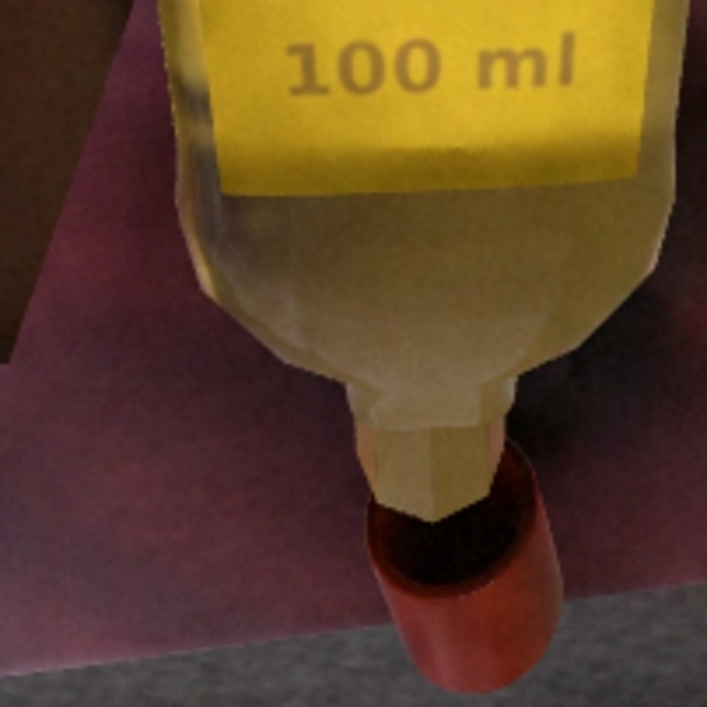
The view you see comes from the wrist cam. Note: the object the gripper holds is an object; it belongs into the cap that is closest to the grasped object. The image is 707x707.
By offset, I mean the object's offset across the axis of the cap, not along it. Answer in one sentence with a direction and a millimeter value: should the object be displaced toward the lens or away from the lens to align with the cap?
It should be displaced 1.6 mm away from the lens.

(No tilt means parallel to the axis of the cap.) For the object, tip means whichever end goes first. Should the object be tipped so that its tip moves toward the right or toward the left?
Its tip should move toward the right.

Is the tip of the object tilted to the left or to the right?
The tip is tilted to the left.
